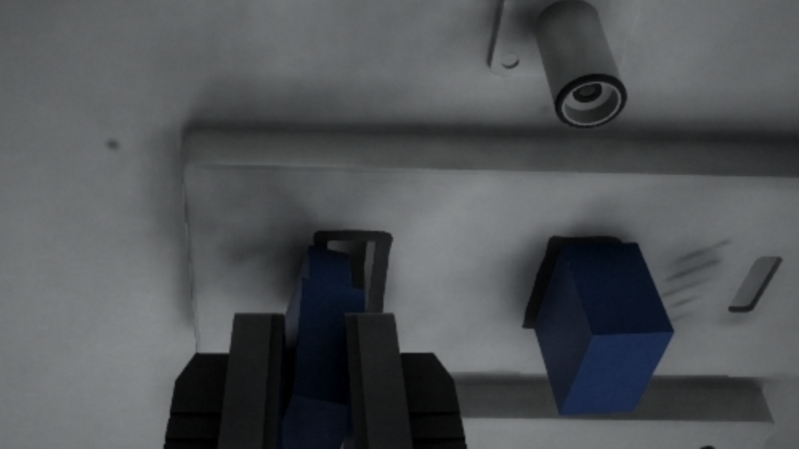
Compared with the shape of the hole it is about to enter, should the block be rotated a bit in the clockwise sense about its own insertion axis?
No

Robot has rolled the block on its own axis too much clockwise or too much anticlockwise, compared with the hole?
clockwise

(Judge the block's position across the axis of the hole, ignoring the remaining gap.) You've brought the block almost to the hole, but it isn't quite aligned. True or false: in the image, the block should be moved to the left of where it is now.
False

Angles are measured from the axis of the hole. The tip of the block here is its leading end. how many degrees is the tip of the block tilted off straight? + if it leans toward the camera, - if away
-13°

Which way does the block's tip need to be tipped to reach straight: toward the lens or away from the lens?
Toward the lens, by 13°.

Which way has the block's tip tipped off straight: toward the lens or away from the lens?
Away from the lens, by 13°.
